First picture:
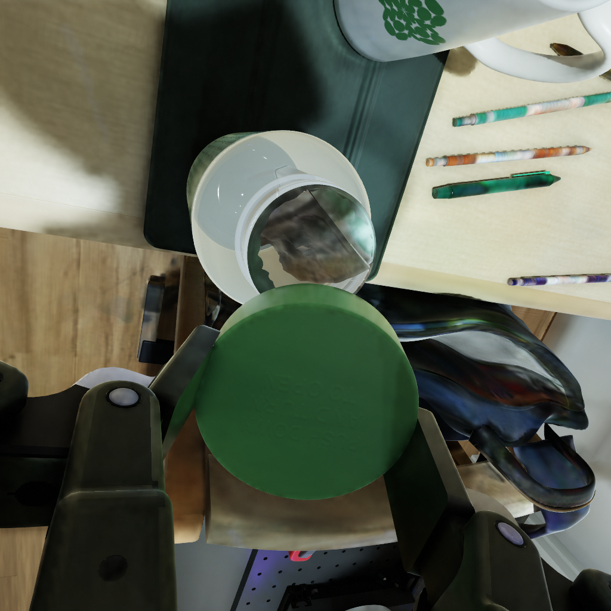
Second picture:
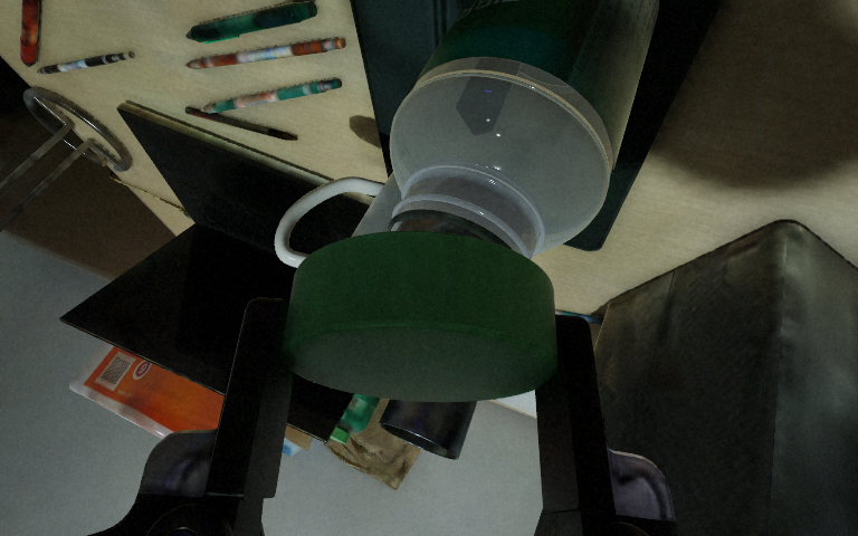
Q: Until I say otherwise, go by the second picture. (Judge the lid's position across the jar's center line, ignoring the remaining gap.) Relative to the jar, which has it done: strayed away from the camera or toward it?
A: toward
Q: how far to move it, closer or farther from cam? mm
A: farther, 32.1 mm
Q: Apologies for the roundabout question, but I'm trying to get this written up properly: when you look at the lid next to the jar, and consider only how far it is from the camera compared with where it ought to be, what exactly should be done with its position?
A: Move it farther from the camera
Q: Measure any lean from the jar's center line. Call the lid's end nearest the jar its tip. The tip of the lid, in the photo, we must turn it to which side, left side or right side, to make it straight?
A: right
